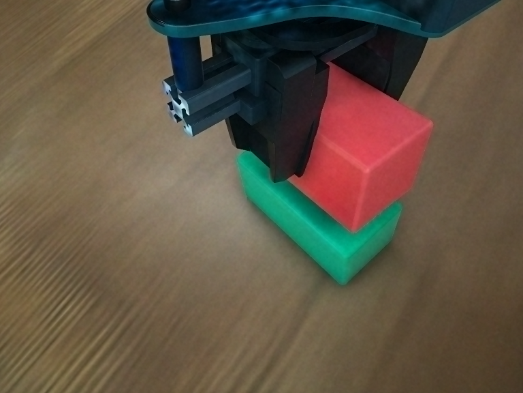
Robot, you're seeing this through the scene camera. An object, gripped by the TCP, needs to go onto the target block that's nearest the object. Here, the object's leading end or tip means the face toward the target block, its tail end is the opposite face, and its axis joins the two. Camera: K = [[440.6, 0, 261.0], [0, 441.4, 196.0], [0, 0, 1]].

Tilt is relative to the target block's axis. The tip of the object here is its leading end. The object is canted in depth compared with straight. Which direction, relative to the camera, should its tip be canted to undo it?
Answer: Away from the camera
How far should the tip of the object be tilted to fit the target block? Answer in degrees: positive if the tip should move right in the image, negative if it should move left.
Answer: +4°
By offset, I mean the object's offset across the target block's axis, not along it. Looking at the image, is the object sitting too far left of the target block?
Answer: No
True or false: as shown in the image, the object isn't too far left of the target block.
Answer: True
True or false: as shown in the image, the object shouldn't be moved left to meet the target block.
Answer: False
